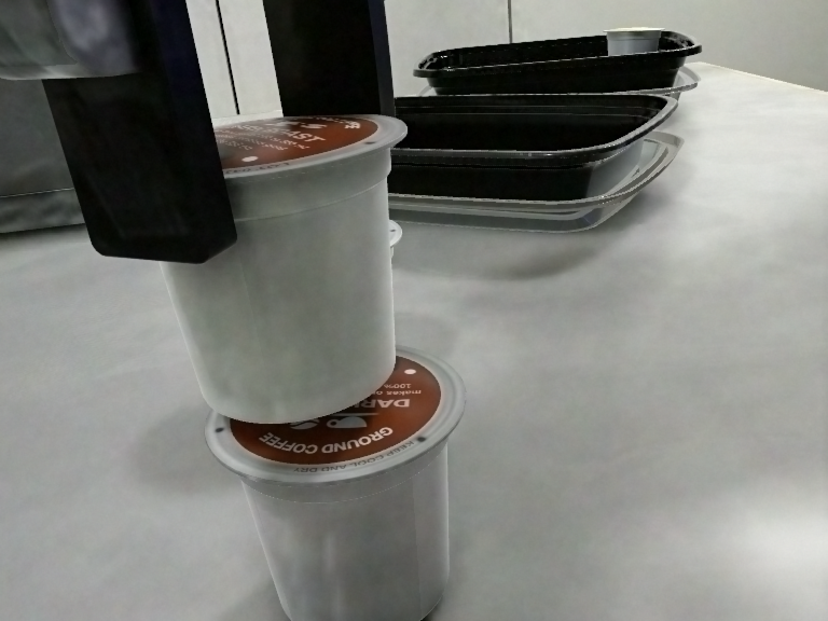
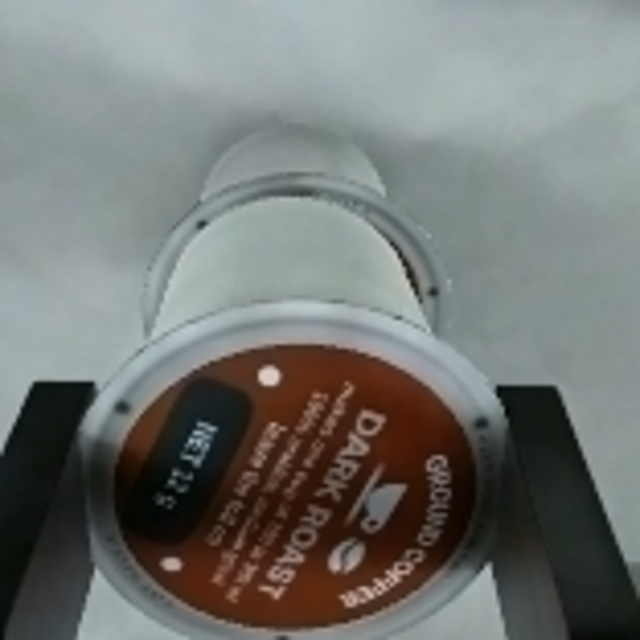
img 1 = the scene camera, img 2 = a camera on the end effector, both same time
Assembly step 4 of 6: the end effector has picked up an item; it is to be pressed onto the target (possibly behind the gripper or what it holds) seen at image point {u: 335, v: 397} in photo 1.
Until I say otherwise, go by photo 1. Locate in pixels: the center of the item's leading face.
(300, 373)
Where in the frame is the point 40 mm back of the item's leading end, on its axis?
(263, 169)
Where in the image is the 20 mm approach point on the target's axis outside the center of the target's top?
(320, 303)
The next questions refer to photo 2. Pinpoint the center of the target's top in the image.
(298, 320)
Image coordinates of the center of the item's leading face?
(288, 304)
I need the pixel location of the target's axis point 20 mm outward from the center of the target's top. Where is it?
(300, 391)
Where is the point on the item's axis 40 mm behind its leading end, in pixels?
(295, 470)
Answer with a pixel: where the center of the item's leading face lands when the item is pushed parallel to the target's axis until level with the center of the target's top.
(288, 288)
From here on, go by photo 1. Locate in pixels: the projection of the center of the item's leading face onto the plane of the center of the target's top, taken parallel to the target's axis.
(304, 397)
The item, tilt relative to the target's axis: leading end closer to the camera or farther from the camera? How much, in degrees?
closer, 1°
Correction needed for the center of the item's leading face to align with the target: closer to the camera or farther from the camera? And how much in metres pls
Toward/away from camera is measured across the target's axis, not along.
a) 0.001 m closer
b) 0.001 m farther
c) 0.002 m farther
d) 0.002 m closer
d
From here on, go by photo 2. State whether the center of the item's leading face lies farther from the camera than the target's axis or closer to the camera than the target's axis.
closer
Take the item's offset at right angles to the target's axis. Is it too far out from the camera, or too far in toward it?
Too far in toward the camera, 6 mm.
